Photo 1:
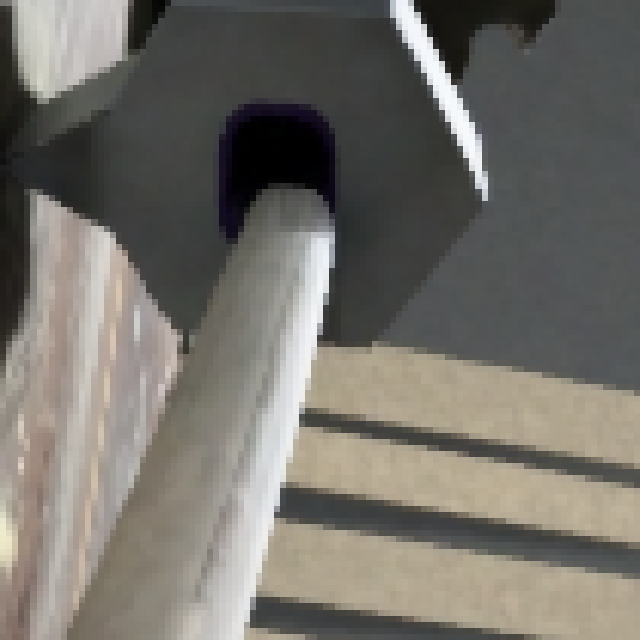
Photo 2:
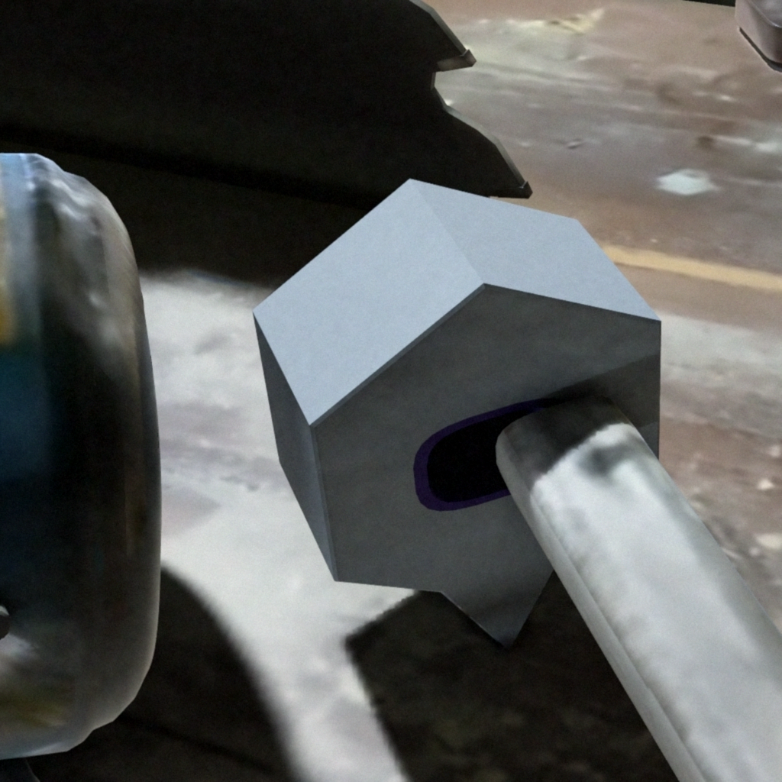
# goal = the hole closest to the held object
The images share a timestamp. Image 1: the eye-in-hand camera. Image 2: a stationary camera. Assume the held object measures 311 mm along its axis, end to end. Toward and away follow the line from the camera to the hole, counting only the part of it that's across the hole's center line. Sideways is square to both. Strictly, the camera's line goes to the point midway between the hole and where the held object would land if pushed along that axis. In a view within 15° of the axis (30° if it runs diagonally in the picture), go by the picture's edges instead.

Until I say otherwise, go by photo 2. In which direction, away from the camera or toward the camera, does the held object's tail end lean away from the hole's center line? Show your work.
Leading end at [554, 433]
50 mm back along its center line: [677, 619]
If it were straight, that would be at [673, 608]
The difference has a component of 11.9 px away from the camera
At about 3.58 px/mm, that's 11.9 / 3.58 = 3.3 mm
Its tail end leans asin(3.3 / 50) = 4° that way, so its leading end points toward the camera
=> away

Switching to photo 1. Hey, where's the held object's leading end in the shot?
[290, 243]

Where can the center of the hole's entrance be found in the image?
[277, 184]

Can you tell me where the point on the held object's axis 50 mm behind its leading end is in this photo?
[246, 379]

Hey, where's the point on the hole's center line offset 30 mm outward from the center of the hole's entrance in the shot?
[262, 252]

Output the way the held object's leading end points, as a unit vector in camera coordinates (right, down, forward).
[0.31, -0.59, 0.75]

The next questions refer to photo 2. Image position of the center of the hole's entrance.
[496, 455]

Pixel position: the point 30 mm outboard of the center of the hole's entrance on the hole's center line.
[559, 556]

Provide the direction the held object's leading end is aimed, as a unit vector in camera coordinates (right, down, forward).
[-0.35, -0.62, 0.70]

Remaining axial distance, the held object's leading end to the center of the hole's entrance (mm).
2.3 mm

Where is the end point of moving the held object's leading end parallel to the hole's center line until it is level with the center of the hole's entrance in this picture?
[549, 426]

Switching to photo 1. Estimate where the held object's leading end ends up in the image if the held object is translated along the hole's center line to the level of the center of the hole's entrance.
[291, 238]

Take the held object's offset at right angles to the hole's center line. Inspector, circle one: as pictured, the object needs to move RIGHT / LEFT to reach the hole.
Left

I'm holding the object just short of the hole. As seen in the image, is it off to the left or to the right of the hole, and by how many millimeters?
To the right, 4.7 mm
